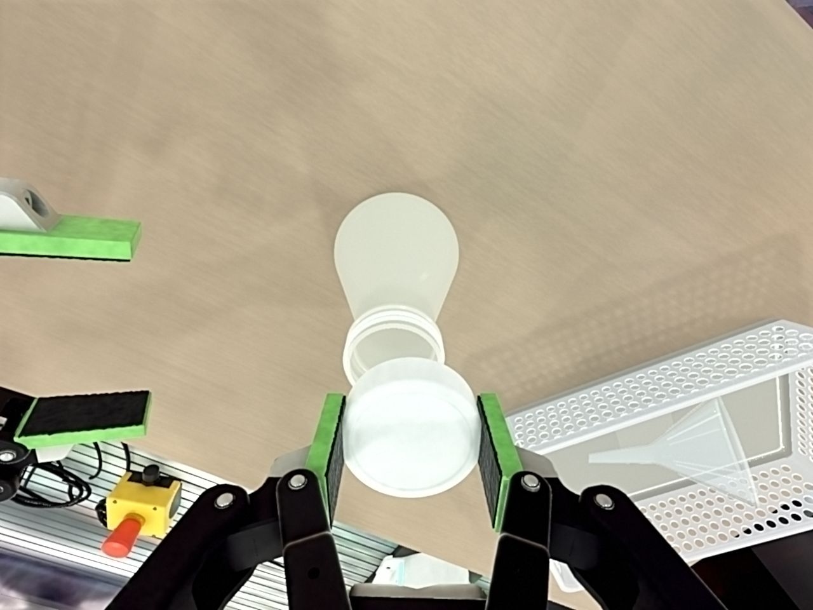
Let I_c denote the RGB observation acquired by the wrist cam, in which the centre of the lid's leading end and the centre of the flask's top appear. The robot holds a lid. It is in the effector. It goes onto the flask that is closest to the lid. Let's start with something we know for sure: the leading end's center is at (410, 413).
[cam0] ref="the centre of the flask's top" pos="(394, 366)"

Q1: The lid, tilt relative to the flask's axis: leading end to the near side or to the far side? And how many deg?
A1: 5° to the far side
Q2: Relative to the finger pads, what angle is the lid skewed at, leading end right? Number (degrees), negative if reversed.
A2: 0
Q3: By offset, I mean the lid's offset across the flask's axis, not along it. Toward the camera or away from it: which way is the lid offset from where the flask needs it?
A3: Away
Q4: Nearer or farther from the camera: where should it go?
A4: nearer
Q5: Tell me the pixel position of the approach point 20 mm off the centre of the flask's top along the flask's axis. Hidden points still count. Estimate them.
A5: (394, 394)
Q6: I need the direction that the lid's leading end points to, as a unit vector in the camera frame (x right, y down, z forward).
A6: [-0.01, -0.36, 0.93]
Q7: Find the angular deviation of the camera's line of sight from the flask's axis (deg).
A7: 35
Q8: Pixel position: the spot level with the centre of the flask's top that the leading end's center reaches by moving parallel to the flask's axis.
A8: (409, 379)
